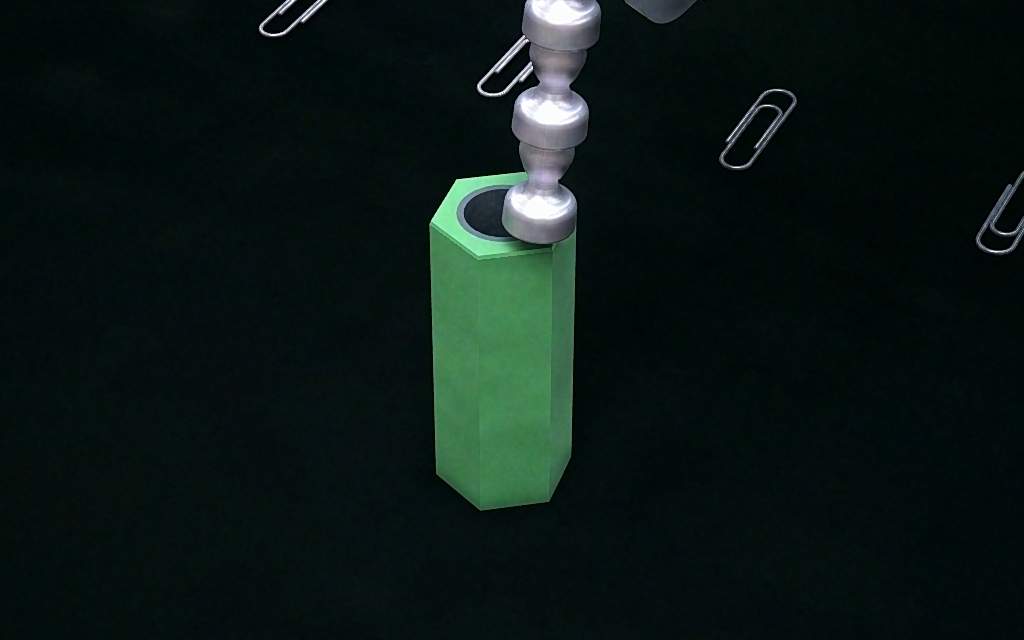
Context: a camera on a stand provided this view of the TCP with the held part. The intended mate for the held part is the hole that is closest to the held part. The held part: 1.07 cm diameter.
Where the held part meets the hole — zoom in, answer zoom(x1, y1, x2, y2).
zoom(370, 0, 800, 430)
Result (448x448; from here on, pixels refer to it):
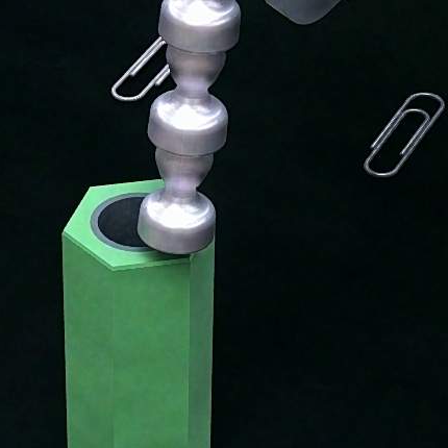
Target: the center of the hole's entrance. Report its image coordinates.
(138, 221)
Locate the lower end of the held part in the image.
(175, 234)
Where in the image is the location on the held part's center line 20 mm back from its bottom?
(189, 111)
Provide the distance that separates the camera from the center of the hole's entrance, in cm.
36.7 cm
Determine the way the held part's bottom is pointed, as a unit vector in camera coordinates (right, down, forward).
[-0.09, 0.81, 0.58]
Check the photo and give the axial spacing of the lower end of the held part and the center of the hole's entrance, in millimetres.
2.5 mm
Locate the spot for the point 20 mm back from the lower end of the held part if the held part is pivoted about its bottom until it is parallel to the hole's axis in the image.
(176, 116)
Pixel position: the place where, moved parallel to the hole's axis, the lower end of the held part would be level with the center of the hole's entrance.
(175, 248)
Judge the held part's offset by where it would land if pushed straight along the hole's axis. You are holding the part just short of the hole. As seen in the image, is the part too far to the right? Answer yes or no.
Yes
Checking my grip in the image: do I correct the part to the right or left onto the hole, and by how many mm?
Left, 5.1 mm
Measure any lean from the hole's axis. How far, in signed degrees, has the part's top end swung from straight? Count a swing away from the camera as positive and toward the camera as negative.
+4°
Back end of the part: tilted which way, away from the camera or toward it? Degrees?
Away from the camera, 4°
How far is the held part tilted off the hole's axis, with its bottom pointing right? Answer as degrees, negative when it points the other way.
-5
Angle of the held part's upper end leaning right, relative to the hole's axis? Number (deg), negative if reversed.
5
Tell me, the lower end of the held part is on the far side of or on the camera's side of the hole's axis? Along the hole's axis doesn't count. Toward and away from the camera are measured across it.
camera's side
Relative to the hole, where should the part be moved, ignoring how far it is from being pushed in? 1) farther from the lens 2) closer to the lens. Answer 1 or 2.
1
